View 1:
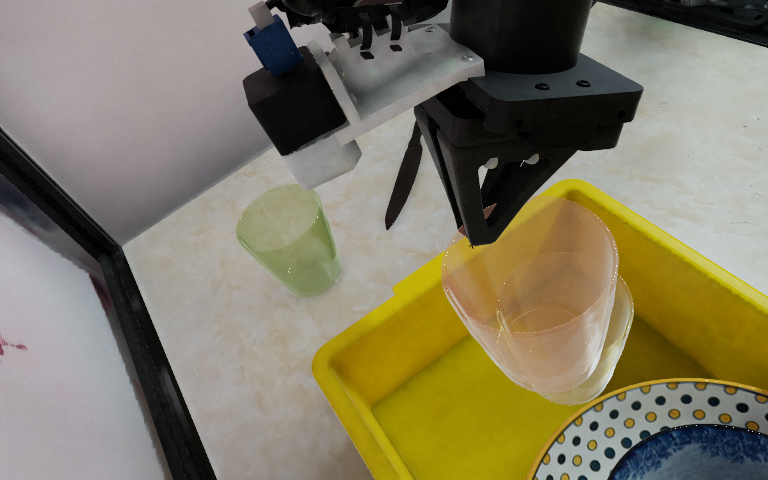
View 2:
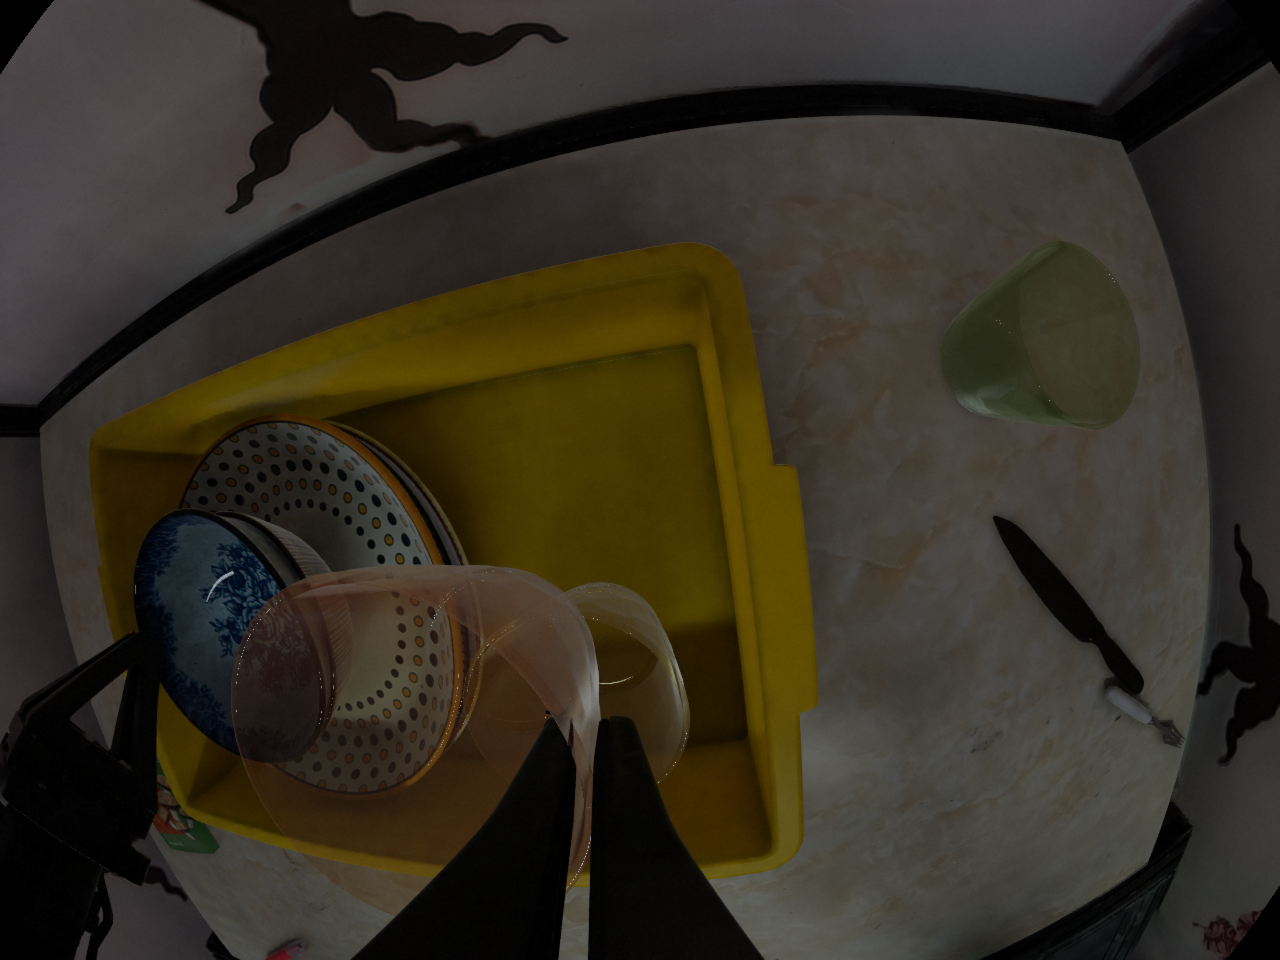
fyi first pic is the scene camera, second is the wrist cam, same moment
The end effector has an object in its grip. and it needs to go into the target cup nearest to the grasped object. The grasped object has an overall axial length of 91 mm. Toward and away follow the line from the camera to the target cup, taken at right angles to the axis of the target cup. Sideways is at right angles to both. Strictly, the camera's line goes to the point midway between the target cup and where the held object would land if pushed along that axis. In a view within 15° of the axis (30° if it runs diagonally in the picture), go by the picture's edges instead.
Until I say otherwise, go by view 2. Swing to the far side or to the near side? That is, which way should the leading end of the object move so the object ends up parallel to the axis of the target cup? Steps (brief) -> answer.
Leading end at (508, 653)
50 mm back along its center line: (455, 708)
If it were straight, that would be at (454, 718)
The difference has a component of 9.0 px to the near side
At about 2.95 px/mm, that's 9.0 / 2.95 = 3.1 mm
Its rear end leans asin(3.1 / 50) = 4° that way, so its leading end points to the far side
So: Near side
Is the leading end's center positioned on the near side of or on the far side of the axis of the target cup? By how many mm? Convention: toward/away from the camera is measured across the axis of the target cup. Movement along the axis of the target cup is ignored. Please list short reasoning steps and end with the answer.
View 2: leading end at (508, 653), target cup at (572, 719)
View 1: leading end at (546, 345), target cup at (562, 303)
Let g be the gap along the axis, d the offset away from view 2's camera, and s the offset to the right in view 2
s ≈ -31.3 mm
In view 2 it looks -13.3 mm out along the axis: 0.51 g + 0.85 d + 0.14 s = -13.3
In view 1 it looks -10.7 mm across the axis (right is positive): 1.0 d - 0.04 s = -10.7
Solving: g = 2.4 mm, d = -12.0 mm
So: Near side, 12.0 mm
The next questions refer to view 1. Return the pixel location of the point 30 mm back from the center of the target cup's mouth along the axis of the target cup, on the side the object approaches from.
(560, 276)
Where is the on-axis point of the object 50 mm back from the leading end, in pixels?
(535, 302)
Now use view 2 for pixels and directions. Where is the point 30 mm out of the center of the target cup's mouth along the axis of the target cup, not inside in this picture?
(555, 763)
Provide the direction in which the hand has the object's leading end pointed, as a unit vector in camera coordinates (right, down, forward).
[0.04, 0.02, 1.00]
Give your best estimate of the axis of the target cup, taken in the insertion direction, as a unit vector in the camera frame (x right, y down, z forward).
[0.06, -0.04, 1.00]
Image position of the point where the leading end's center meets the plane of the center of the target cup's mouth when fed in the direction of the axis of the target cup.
(510, 651)
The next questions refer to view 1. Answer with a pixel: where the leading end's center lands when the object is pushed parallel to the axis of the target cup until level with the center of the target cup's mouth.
(546, 347)
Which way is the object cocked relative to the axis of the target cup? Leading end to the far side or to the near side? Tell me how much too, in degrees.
Far side, 1°
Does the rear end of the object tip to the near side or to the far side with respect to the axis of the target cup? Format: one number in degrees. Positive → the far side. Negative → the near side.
-1
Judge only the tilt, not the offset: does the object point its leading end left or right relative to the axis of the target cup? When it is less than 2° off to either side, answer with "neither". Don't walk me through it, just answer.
Right
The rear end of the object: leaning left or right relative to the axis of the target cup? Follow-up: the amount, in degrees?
Left, 3°
